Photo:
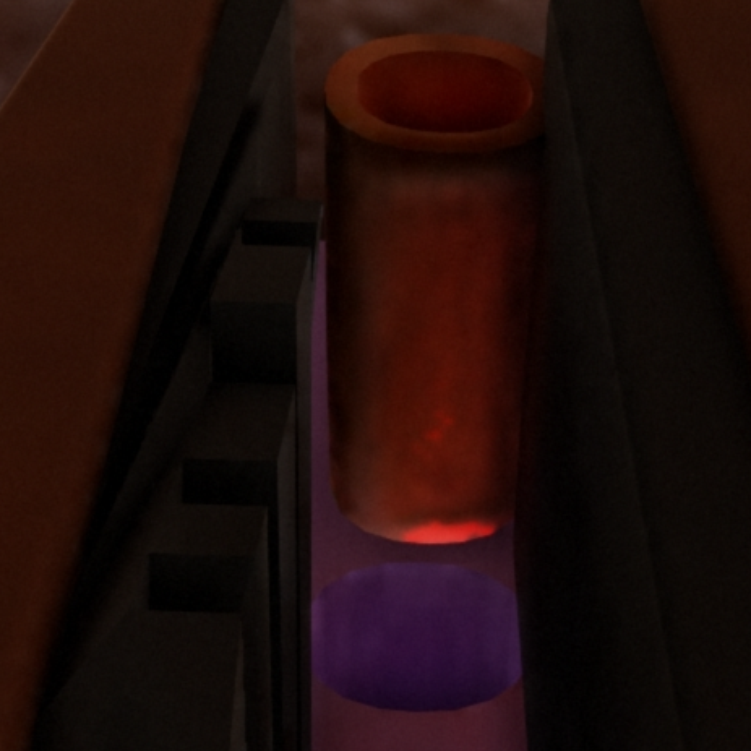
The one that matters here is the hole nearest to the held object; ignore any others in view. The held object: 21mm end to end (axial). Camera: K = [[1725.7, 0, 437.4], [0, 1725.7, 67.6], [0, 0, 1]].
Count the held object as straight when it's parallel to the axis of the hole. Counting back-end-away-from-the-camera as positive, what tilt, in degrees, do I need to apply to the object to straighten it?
8 degrees

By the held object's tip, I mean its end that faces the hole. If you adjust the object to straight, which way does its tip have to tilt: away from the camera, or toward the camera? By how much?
Toward the camera, 8 degrees

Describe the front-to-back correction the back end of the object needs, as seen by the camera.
Leaning away from the camera
